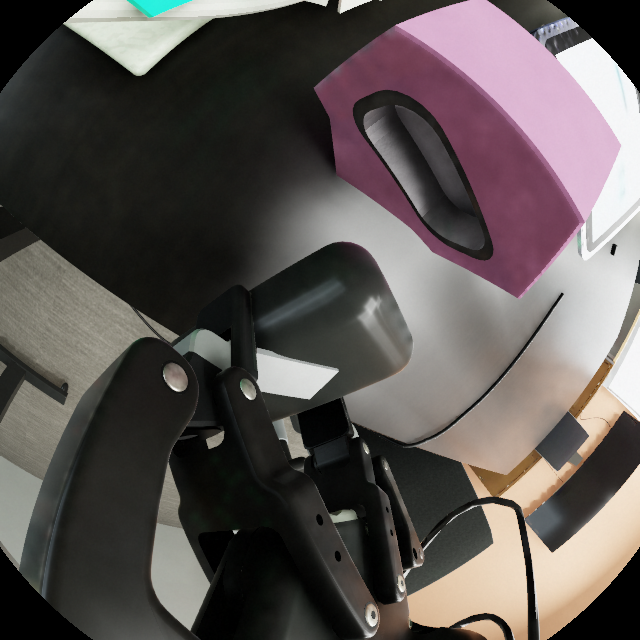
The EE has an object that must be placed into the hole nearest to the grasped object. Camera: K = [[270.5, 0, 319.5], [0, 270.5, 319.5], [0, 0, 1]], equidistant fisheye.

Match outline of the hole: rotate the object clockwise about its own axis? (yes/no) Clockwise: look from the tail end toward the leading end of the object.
no
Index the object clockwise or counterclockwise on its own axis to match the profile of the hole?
counterclockwise
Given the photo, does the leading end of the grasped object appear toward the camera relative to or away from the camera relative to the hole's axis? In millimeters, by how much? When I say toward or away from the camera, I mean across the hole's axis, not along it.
away, 14.0 mm
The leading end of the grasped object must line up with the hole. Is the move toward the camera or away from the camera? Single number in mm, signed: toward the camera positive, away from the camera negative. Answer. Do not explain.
14.0
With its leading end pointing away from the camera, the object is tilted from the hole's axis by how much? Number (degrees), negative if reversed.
-7
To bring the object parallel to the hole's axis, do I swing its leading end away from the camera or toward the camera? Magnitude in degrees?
away, 7°
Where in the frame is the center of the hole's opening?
(426, 182)
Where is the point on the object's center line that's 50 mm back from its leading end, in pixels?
(278, 357)
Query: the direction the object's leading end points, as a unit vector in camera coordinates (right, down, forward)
[0.86, -0.44, -0.26]
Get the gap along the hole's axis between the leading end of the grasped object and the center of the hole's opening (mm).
33.5 mm
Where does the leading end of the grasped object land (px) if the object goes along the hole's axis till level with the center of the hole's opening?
(456, 237)
